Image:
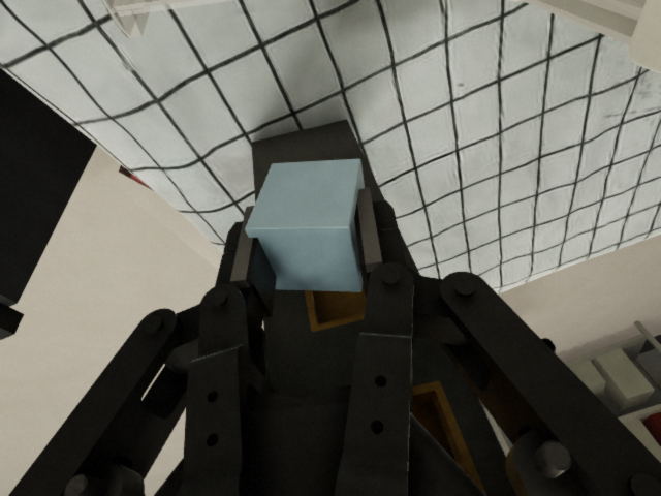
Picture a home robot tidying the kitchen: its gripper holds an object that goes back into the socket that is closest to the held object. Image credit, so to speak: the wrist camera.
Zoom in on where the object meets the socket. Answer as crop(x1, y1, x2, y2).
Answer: crop(190, 130, 450, 390)
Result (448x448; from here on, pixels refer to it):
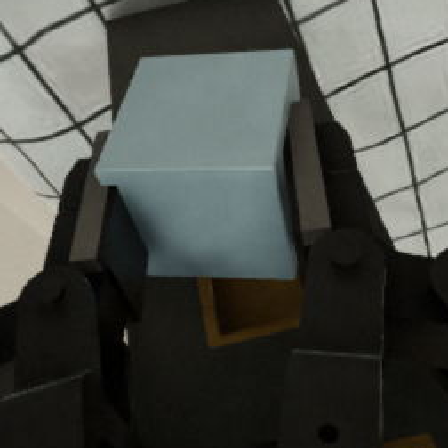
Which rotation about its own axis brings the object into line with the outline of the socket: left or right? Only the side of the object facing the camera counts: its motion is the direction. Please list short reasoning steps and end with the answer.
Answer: Across its leading end, its midline runs from (163, 216) to (303, 217)
Matched to the socket, that would run from (161, 235) to (301, 198)
So it's rolled about 20° left
So: Right
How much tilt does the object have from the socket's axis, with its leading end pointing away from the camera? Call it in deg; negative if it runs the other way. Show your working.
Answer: Leading end at (231, 217)
30 mm back along its center line: (204, 124)
If it were straight, that would be at (209, 122)
The difference has a component of 1.5 px towards the camera
At about 3.05 px/mm, that's 1.5 / 3.05 = 0.5 mm
Its tail end leans asin(0.5 / 30) = 1° that way, so its leading end points away from the camera
So: 1
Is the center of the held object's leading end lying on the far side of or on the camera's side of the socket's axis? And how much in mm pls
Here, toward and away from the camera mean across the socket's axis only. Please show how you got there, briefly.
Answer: Leading end at (231, 217), socket at (274, 260)
Gap along the axis ≈ 23.5 mm
Pushed straight in, it lands at (244, 274)
Its miss has a component of 8.0 px towards the camera
Scale that way ≈ 2.94 px/mm
Offset = 8.0 / 2.94 = 2.7 mm
So: Camera's side, 2.7 mm
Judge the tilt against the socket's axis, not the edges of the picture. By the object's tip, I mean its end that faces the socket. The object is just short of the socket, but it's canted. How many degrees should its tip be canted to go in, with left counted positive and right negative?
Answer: +2°
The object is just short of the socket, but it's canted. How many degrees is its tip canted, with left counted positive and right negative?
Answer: -2°
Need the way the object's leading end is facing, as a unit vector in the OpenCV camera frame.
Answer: [0.17, 0.65, 0.74]
